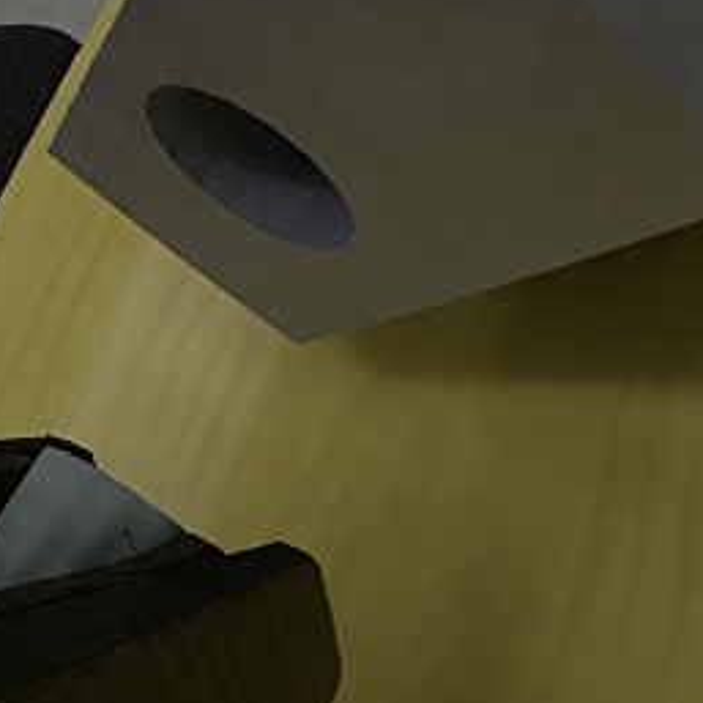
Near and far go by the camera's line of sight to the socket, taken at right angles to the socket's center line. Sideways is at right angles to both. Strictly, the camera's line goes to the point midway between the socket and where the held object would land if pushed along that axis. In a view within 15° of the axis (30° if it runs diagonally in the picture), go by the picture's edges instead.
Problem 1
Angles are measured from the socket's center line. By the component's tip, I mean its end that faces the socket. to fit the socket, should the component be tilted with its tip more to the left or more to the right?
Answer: left
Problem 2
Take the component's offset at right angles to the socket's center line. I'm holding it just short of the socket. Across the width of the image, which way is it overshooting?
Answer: To the right.
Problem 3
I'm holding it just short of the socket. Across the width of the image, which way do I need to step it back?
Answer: To the left.
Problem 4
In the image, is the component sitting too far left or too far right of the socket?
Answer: Right
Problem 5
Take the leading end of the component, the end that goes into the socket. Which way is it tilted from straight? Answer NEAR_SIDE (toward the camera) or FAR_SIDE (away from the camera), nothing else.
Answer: FAR_SIDE
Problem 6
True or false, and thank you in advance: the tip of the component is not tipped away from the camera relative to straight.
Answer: False
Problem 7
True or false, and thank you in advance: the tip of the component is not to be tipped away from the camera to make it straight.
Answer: True
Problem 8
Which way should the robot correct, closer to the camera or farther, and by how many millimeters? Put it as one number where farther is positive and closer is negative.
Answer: +9 mm
